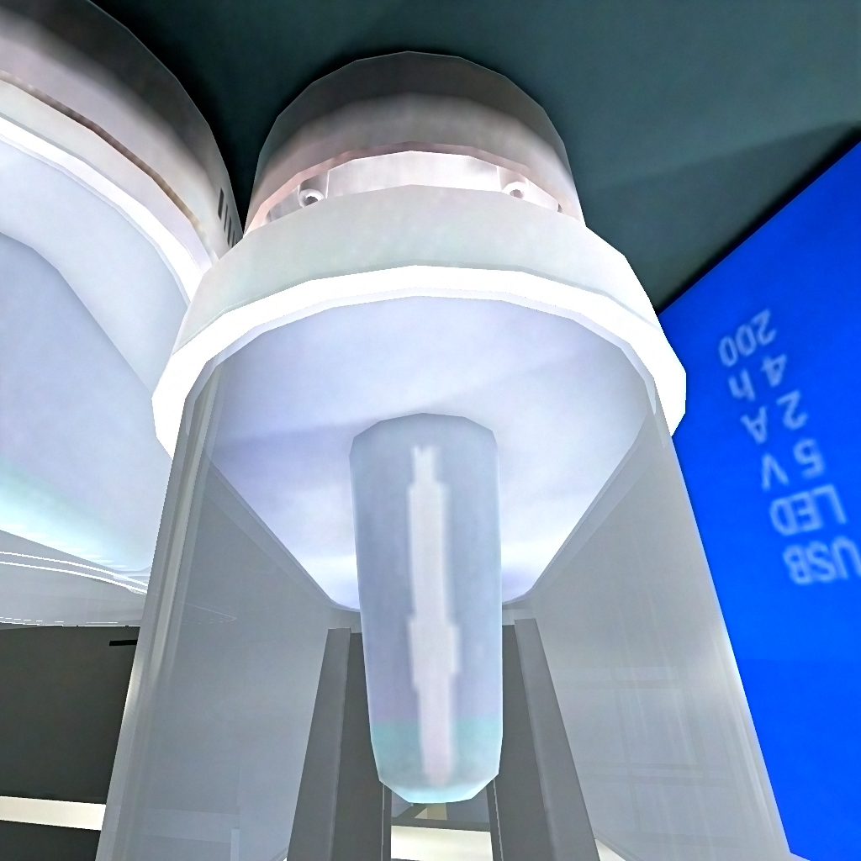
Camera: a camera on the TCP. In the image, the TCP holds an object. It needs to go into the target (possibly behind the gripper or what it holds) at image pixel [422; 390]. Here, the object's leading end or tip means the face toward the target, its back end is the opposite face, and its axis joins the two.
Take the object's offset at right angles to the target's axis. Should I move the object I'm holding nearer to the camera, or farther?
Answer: I should move it farther.
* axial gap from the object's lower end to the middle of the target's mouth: 41.9 mm

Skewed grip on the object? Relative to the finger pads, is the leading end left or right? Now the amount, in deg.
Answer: 0°
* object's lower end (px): [426, 492]

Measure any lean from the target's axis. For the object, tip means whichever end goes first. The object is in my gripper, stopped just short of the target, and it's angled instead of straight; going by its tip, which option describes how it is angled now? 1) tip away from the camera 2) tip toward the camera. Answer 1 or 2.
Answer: 1

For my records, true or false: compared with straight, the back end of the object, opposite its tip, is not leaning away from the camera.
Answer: True
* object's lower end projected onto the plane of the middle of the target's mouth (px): [421, 355]

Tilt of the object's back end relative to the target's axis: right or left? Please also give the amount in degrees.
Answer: 1° right

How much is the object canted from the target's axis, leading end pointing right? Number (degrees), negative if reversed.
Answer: -1
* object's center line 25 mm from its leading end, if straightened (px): [429, 592]
